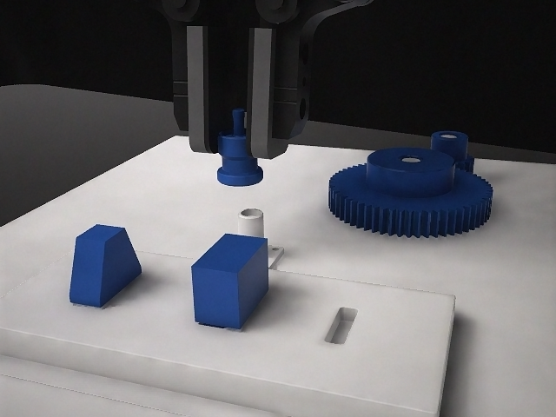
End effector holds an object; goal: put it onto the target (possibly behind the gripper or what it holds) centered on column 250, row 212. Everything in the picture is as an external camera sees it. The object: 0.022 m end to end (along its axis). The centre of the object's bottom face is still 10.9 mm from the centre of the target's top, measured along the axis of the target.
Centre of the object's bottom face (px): (240, 179)
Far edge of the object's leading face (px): (240, 172)
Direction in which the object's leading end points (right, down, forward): [0.00, 0.94, 0.35]
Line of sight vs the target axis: 69 deg
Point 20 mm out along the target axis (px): (248, 152)
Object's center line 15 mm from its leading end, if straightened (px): (238, 133)
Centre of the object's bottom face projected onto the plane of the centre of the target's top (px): (241, 211)
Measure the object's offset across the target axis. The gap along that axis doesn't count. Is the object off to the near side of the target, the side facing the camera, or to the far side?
far
